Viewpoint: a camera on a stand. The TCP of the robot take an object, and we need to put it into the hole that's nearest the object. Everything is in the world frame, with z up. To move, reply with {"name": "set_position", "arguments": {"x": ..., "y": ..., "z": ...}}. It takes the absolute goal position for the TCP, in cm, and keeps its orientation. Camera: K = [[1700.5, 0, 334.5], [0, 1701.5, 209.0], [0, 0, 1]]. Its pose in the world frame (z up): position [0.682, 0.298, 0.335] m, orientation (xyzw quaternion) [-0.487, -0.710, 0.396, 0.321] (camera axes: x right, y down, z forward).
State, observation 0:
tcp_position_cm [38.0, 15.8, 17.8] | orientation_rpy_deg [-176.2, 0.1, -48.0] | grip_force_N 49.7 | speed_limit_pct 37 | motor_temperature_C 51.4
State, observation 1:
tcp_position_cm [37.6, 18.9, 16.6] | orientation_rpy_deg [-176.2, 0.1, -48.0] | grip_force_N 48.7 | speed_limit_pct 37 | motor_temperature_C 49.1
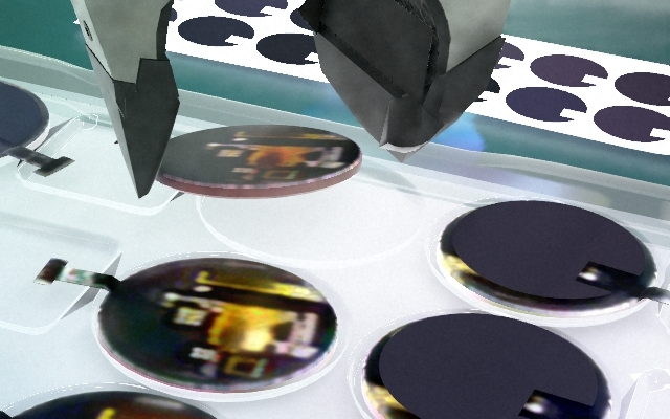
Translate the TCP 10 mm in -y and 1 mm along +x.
{"name": "set_position", "arguments": {"x": 37.7, "y": 17.9, "z": 16.6}}
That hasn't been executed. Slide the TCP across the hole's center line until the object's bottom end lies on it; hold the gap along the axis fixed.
{"name": "set_position", "arguments": {"x": 37.4, "y": 20.1, "z": 16.6}}
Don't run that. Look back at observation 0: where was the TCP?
[38.0, 15.8, 17.8]
